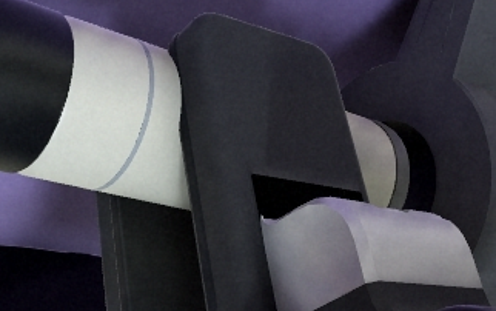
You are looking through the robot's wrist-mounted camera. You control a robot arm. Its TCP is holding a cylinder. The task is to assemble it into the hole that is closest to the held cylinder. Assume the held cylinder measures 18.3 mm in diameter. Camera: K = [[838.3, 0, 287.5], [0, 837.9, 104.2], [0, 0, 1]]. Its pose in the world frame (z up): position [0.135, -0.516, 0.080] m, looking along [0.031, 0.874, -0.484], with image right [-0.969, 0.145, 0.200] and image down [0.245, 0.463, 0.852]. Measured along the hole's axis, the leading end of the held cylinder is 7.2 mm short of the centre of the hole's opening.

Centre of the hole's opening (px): (384, 184)
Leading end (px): (364, 182)
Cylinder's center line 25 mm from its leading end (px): (226, 144)
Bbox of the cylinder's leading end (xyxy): [321, 121, 411, 246]
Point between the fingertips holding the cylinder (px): (209, 87)
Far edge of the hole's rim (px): (338, 175)
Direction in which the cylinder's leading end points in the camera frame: [0.75, 0.25, 0.61]
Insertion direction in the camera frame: [0.73, 0.20, 0.65]
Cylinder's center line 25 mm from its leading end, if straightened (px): (230, 155)
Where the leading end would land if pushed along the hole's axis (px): (396, 189)
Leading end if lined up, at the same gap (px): (351, 178)

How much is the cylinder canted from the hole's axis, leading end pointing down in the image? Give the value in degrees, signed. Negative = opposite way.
+3

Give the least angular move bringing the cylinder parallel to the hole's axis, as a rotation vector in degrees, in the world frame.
[-3, -3, -1]

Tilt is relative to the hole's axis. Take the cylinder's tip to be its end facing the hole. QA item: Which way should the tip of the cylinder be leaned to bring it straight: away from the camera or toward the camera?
The tip should be leaned 3° away from the camera.

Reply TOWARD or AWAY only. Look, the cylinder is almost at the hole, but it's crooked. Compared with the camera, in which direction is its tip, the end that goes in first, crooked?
TOWARD

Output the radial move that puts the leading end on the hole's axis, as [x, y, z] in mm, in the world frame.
[1.5, 1.3, -1.7]

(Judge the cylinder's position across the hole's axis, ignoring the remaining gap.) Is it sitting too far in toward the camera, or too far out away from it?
Too far in toward the camera

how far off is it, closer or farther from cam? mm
closer, 2.7 mm

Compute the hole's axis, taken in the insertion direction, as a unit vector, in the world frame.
[-0.64, 0.77, 0.00]
